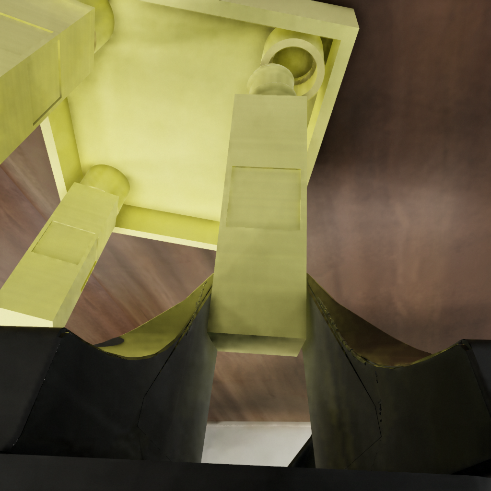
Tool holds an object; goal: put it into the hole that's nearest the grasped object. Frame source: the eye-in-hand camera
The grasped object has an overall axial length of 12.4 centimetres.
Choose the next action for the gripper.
Swing the object's rear end 2° to the left and 18° nearer to the camera, pivoting on its leading end. Shift the object 0.0089 m to the right. Then push it straight in.
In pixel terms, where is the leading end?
(272, 80)
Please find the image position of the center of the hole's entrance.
(291, 73)
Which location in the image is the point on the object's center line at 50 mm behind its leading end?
(267, 165)
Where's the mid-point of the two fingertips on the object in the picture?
(259, 269)
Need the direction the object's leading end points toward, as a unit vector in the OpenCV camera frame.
[0.07, -0.90, 0.44]
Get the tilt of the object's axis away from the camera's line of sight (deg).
41°
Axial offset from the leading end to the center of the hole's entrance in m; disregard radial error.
0.0103 m
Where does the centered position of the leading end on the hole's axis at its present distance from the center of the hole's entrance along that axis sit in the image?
(291, 82)
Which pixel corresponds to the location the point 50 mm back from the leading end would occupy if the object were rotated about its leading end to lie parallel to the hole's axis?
(264, 135)
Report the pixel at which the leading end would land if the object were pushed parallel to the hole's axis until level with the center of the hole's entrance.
(273, 72)
